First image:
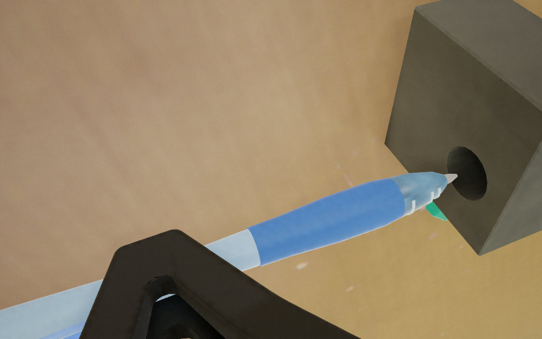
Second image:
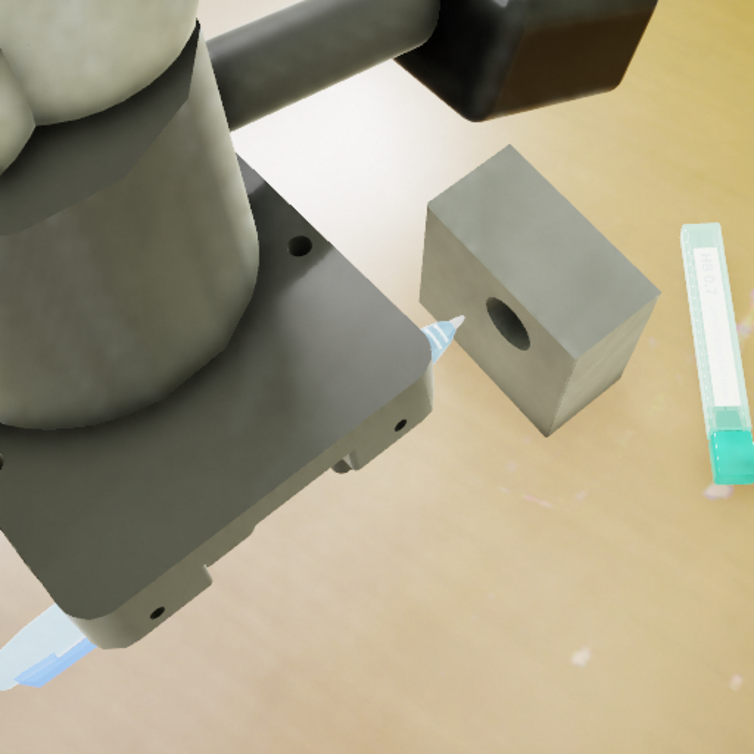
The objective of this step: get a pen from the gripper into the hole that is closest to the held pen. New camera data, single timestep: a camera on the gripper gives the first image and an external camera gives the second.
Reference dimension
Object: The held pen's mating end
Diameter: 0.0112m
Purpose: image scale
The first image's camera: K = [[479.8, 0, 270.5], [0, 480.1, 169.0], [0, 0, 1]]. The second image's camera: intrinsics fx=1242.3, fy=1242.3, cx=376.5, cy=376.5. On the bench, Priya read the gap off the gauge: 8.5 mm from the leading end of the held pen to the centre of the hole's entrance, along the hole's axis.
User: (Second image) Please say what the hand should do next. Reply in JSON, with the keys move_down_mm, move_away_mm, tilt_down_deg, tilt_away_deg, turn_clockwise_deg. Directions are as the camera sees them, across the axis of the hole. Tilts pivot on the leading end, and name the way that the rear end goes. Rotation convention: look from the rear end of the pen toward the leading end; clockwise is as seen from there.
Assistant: {"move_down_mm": 7.8, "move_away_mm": 1.7, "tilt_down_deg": -1, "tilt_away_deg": 0, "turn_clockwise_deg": 0}
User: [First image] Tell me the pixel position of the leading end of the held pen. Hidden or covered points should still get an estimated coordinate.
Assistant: x=456, y=175
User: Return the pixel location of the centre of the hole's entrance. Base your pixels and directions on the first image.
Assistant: x=466, y=173
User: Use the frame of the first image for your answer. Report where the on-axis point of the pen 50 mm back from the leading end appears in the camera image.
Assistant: x=277, y=238
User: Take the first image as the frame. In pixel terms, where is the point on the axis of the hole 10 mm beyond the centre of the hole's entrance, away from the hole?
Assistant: x=435, y=184
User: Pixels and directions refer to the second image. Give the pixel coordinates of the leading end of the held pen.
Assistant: x=463, y=316
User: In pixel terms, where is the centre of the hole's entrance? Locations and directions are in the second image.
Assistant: x=507, y=323
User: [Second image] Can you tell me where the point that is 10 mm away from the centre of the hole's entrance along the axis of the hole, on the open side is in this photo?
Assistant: x=476, y=347
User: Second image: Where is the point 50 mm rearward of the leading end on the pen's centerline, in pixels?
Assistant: x=300, y=442
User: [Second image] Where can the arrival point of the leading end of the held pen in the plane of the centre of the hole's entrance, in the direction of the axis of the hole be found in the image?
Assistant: x=490, y=296
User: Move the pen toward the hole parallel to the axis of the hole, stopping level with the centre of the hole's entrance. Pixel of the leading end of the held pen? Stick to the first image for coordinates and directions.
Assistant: x=483, y=165
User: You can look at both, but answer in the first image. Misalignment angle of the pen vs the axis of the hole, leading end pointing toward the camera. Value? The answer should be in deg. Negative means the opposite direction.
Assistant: +1
